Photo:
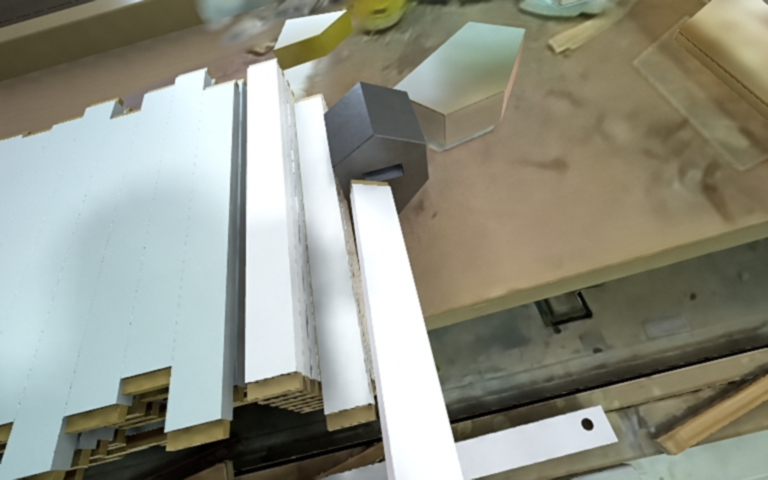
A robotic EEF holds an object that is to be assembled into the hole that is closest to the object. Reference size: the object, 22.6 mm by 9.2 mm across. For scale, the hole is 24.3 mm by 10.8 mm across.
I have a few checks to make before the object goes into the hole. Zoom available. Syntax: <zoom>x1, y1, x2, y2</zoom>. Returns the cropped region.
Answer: <zoom>280, 140, 470, 330</zoom>
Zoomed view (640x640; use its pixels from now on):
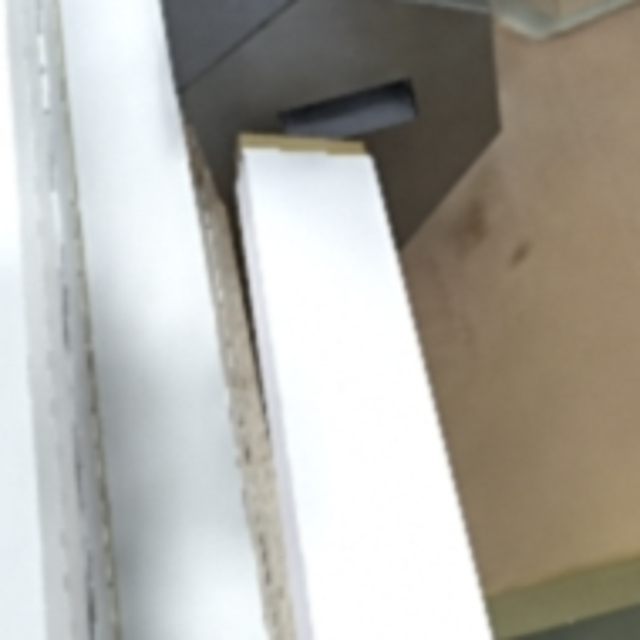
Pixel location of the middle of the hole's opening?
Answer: (348, 115)
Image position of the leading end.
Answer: (299, 147)
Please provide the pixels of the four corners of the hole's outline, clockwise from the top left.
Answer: (276, 113), (410, 77), (417, 118), (289, 152)
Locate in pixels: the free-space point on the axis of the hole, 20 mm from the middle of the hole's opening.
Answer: (371, 201)
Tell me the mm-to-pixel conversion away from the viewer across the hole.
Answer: 3.8
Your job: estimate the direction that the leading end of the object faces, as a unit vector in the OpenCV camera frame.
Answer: [-0.15, -0.74, 0.65]
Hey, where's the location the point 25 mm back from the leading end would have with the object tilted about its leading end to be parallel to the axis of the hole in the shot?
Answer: (324, 259)
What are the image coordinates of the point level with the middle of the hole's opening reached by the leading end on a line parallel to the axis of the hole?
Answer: (295, 133)
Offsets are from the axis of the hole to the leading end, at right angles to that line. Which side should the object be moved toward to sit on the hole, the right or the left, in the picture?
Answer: right
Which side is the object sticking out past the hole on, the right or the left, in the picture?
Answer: left
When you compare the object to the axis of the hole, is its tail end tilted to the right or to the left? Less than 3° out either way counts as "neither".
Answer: neither
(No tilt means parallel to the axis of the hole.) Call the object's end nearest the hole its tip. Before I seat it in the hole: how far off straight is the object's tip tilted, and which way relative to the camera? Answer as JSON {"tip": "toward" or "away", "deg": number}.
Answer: {"tip": "away", "deg": 9}
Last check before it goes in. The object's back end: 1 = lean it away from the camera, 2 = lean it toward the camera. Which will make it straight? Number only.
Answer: 1
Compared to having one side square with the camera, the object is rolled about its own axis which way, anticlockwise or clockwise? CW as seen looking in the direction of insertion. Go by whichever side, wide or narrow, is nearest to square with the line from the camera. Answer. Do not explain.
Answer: clockwise
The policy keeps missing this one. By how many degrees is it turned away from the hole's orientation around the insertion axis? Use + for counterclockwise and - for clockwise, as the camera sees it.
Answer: -23°
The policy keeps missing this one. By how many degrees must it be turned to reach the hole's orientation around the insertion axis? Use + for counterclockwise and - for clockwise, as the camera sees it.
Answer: 23°
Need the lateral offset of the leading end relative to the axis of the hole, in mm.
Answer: 10.0
